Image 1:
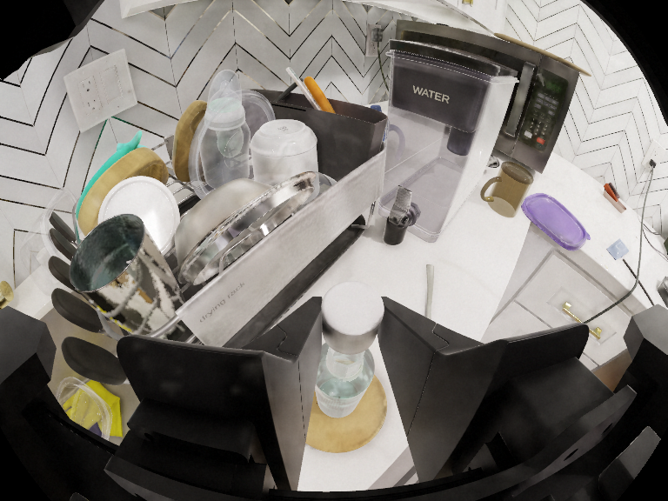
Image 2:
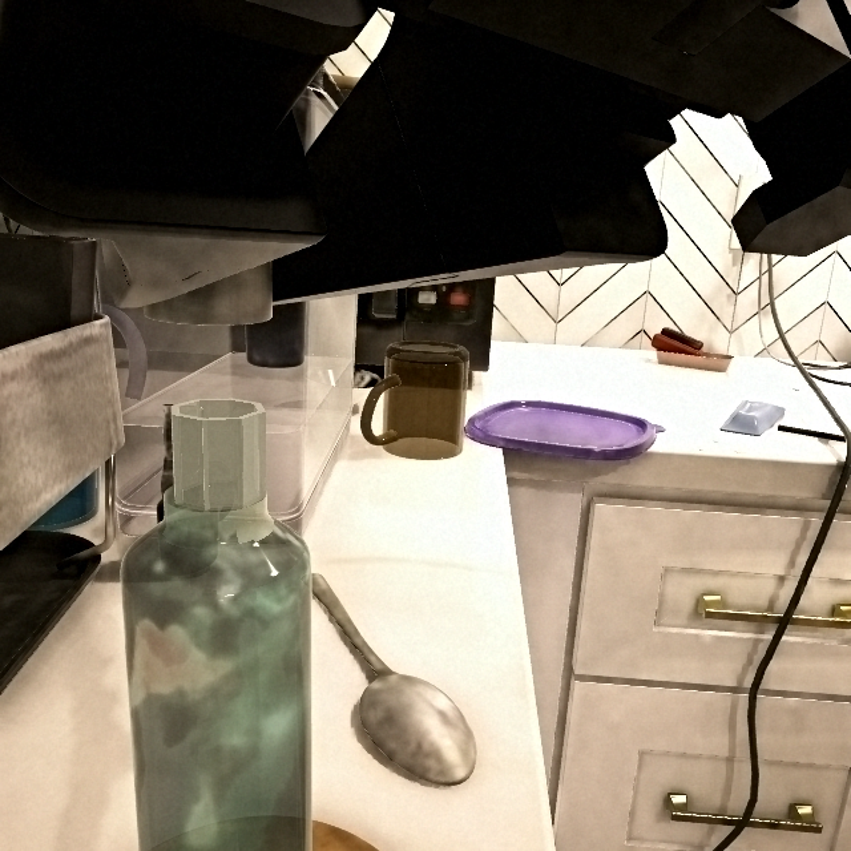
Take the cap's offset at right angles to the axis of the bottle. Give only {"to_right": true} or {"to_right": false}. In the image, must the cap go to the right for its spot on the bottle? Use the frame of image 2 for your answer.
{"to_right": true}
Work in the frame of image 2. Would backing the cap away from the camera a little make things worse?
Yes
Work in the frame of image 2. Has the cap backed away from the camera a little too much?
Yes
